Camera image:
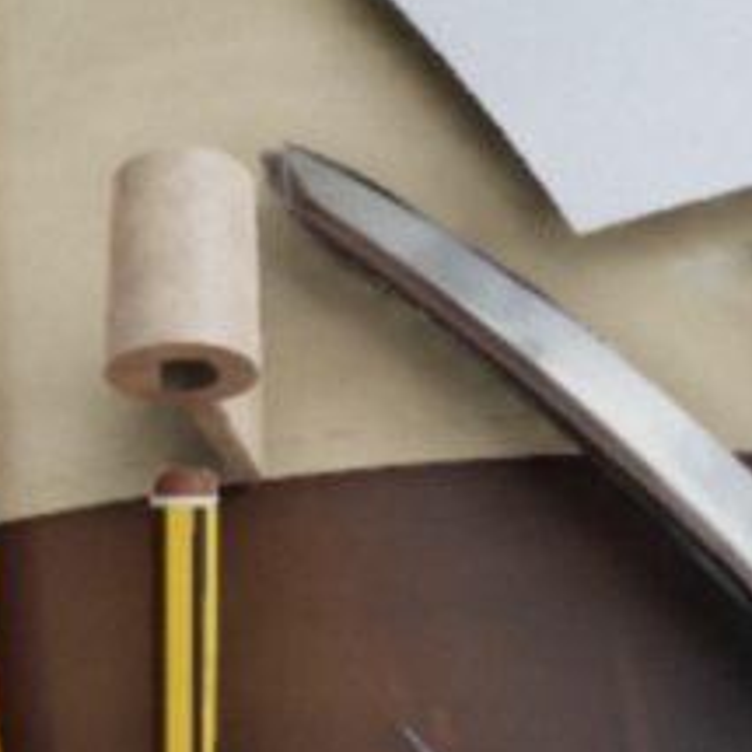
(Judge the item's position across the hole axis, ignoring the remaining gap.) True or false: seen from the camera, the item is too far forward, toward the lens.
False

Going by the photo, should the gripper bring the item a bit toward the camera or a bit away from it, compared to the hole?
A bit toward the camera, 5.0 mm.

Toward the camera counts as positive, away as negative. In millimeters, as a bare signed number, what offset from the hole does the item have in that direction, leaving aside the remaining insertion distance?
-5.0

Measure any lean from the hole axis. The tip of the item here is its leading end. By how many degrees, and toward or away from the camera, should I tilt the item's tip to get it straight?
19.1 degrees, away from the camera.
